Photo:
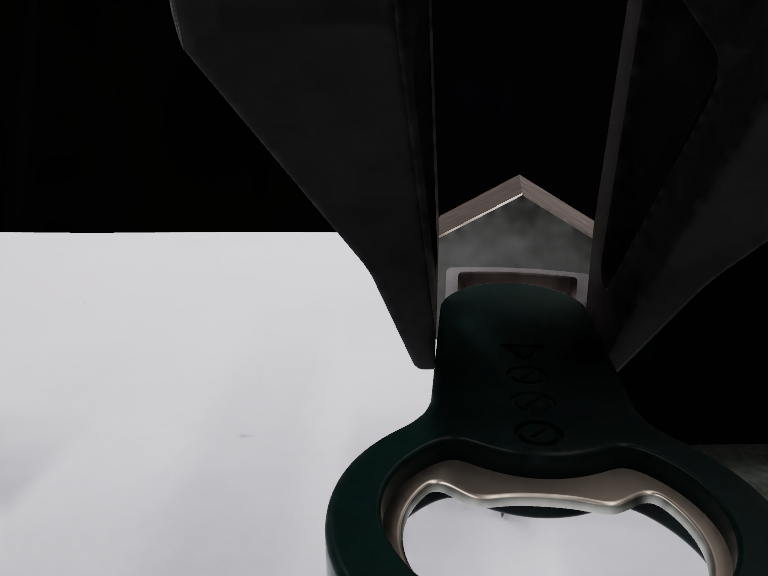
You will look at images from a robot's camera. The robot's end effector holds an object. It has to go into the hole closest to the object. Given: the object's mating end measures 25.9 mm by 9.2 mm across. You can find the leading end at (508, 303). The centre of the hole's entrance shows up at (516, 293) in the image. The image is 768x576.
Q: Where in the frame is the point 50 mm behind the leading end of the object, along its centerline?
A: (528, 433)
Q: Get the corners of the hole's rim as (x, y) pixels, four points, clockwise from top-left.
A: (458, 269), (578, 275), (574, 317), (456, 310)
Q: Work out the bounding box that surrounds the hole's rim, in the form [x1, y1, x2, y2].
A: [456, 269, 578, 317]
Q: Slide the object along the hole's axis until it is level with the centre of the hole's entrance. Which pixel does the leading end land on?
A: (507, 270)
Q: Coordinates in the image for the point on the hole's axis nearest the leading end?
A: (518, 328)
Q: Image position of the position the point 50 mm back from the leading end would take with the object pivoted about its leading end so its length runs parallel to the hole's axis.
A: (513, 421)
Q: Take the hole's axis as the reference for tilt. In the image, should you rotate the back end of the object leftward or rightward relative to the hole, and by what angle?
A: Leftward, 2°
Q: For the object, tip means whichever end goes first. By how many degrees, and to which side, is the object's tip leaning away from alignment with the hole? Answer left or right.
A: 2 degrees, left
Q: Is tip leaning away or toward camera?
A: toward
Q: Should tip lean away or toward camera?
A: away
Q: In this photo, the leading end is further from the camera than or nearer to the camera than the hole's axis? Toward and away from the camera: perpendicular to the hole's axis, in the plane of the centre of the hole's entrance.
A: nearer
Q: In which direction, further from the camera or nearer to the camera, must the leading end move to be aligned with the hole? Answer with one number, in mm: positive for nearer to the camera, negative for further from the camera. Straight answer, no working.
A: -5.4
